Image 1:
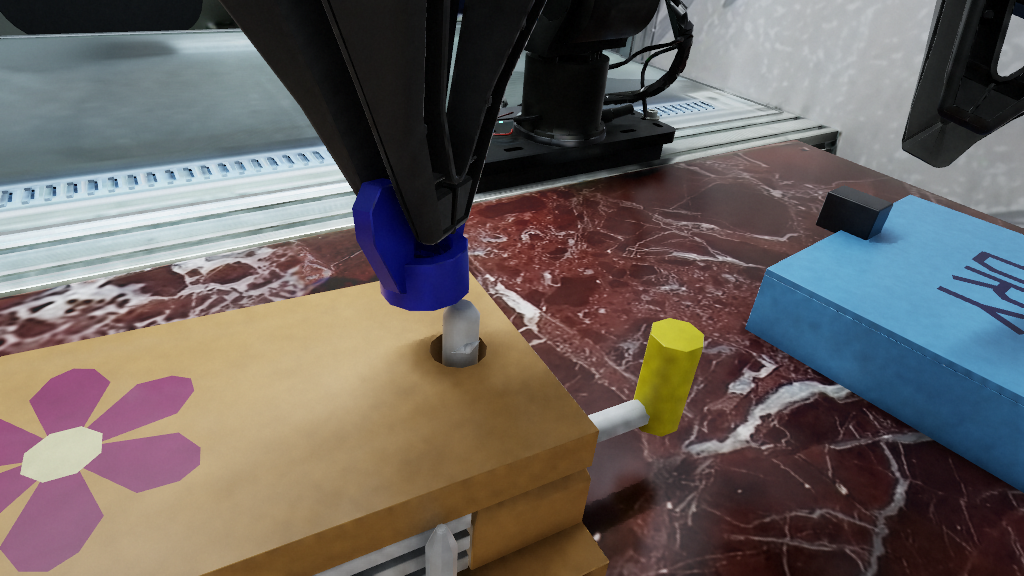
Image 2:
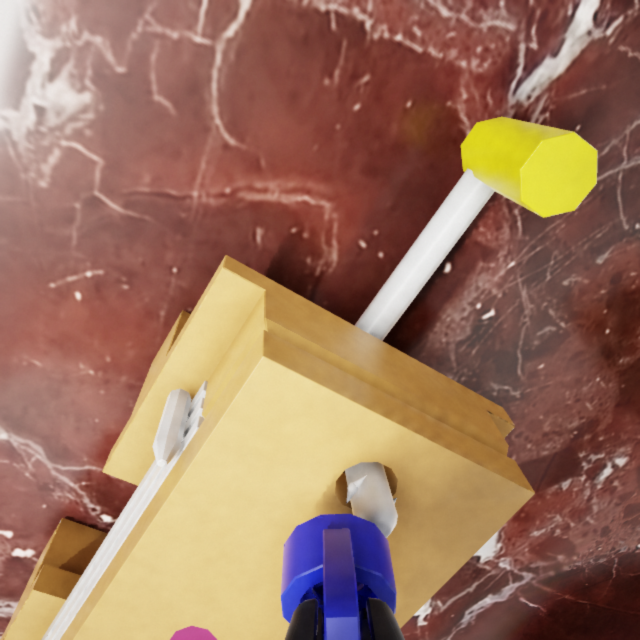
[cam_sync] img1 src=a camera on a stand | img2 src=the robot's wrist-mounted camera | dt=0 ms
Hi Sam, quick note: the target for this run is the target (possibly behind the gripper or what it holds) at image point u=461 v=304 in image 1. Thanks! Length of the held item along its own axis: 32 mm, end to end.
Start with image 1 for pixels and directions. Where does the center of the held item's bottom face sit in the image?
(426, 288)

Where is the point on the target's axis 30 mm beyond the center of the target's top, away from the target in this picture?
(465, 190)

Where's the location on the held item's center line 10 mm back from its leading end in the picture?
(423, 252)

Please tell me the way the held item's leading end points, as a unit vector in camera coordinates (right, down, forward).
[-0.01, 0.86, 0.52]

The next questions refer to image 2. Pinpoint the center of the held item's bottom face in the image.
(336, 550)

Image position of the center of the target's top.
(378, 531)

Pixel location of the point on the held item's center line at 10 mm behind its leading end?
(338, 594)

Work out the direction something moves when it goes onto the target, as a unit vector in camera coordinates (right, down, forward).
[-0.09, -0.43, 0.90]

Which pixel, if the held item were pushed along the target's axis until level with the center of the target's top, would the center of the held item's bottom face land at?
(335, 542)

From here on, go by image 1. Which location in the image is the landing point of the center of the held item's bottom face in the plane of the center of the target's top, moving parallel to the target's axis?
(426, 296)

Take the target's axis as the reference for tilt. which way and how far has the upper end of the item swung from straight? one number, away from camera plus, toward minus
+3°

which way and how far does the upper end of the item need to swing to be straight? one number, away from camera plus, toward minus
-3°

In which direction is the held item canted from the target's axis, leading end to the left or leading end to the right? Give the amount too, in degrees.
3° right

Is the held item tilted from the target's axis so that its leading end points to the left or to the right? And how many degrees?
3° right

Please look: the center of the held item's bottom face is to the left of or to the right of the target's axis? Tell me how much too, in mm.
8.7 mm left

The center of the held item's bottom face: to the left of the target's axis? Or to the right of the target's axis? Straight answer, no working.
left

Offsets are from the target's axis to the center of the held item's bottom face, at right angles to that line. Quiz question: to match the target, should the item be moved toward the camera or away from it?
Toward it
